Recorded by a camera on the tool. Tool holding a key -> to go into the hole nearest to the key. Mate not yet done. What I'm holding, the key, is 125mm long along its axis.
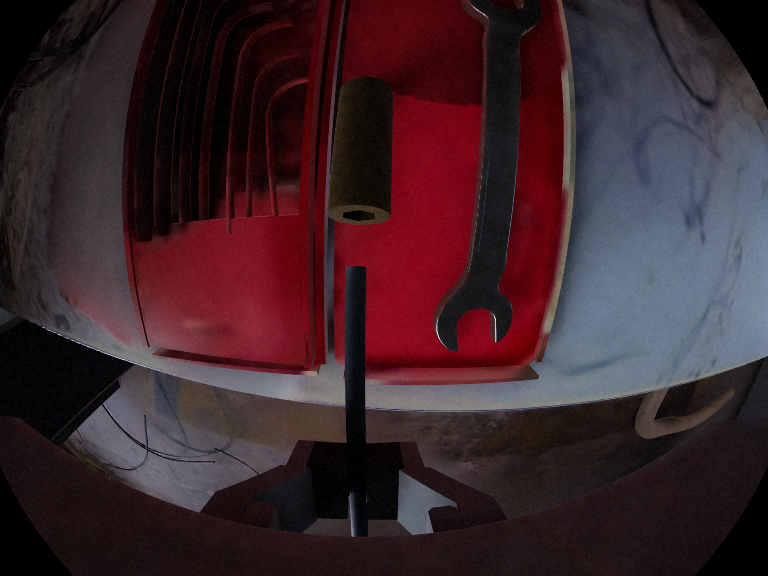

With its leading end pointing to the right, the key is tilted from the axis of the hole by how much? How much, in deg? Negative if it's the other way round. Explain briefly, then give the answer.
Leading end at [356, 267]
50 mm back along its center line: [357, 443]
If it were straight, that would be at [353, 444]
The difference has a component of 4.4 px to the right
At about 3.52 px/mm, that's 4.4 / 3.52 = 1.2 mm
Its tail end leans asin(1.2 / 50) = 1° that way, so its leading end points to the left
Answer: -1
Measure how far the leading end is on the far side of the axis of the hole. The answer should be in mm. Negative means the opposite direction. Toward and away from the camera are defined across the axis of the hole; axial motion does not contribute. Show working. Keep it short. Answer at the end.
Leading end at [356, 267], hole at [359, 215]
Gap along the axis ≈ 13.9 mm
Pushed straight in, it lands at [358, 217]
Its miss has a component of 2.0 px further from the camera
Scale that way ≈ 1.12 px/mm
Offset = 2.0 / 1.12 = 1.8 mm
Answer: 1.8
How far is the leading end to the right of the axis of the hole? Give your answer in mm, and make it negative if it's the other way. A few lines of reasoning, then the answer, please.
Leading end at [356, 267], hole at [359, 215]
Gap along the axis ≈ 13.9 mm
Pushed straight in, it lands at [358, 217]
Its miss has a component of 0.7 px to the left
Scale that way ≈ 3.66 px/mm
Offset = 0.7 / 3.66 = 0.2 mm
Answer: -0.2
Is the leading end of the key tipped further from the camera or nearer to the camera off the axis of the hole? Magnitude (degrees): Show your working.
If it were straight, the key would be seen about 82° from end-on
It's seen about 82° from end-on
Its tail end leans 82 - 82 = 0°
Answer: 0 deg
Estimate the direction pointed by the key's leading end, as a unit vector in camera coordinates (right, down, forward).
[0.00, -1.00, 0.06]
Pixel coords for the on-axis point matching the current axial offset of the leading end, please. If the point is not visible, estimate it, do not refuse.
[356, 266]
